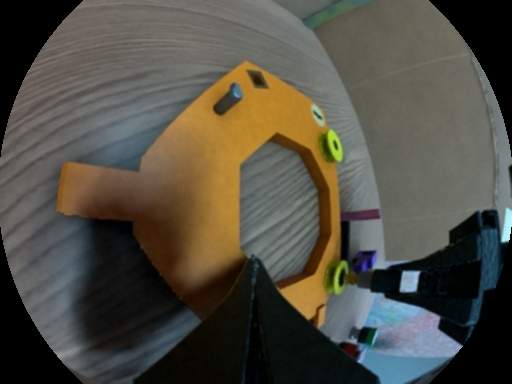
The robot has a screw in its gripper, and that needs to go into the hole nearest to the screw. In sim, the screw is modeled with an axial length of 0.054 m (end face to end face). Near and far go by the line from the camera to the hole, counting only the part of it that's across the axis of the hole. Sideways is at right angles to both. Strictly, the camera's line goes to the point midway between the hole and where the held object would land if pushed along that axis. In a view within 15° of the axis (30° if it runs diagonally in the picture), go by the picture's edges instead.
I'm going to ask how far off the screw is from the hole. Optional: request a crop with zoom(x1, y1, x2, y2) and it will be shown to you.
zoom(320, 210, 420, 310)
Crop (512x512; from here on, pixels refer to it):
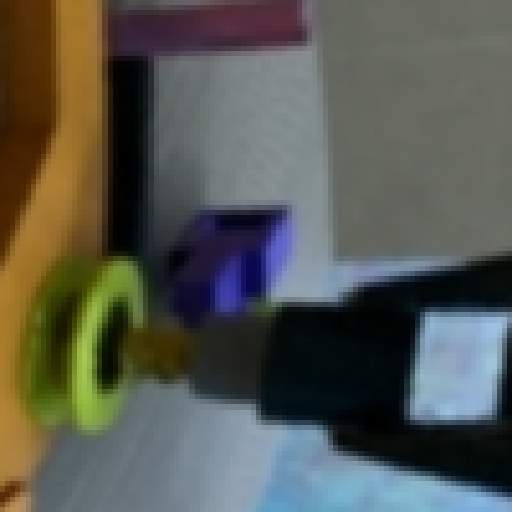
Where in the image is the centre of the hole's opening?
(114, 346)
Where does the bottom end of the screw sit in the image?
(126, 346)
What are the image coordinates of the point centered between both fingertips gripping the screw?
(343, 365)
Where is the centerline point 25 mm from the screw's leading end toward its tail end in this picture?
(257, 359)
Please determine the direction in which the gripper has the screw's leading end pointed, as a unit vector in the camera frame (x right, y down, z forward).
[-0.66, 0.11, 0.74]
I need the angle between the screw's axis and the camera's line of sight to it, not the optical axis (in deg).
72
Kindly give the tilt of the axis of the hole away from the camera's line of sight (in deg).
70
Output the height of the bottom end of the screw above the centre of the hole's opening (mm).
4.6
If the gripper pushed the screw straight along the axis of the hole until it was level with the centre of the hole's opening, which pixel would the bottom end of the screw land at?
(104, 343)
